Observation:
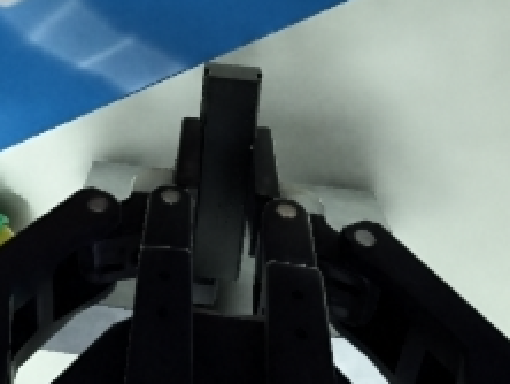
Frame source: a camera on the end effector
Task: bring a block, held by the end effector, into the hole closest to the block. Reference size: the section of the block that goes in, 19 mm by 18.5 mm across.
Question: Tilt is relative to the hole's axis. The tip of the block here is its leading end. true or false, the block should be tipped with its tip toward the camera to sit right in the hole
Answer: false
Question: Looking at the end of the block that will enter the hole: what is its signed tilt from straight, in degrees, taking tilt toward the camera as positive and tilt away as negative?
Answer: 3.4°
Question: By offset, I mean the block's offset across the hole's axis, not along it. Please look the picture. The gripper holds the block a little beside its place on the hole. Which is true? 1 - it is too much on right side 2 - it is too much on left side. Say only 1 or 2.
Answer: 1
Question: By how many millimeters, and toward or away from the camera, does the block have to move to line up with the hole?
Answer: 2.4 mm toward the camera.
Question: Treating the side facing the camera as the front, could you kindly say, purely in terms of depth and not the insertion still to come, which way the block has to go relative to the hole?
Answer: Toward the front
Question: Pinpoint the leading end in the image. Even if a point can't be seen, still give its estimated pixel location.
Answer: (212, 262)
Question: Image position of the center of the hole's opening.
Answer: (185, 278)
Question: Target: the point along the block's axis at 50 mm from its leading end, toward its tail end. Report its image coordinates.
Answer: (226, 124)
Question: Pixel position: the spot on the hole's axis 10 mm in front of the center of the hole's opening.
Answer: (188, 252)
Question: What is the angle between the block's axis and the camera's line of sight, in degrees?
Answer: 55.4 degrees
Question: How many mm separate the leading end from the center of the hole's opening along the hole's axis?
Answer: 5.8 mm
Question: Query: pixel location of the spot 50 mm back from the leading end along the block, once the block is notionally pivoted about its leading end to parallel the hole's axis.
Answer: (226, 128)
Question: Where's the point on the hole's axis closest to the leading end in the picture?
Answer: (187, 263)
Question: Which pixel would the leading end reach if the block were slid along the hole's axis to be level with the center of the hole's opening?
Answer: (211, 277)
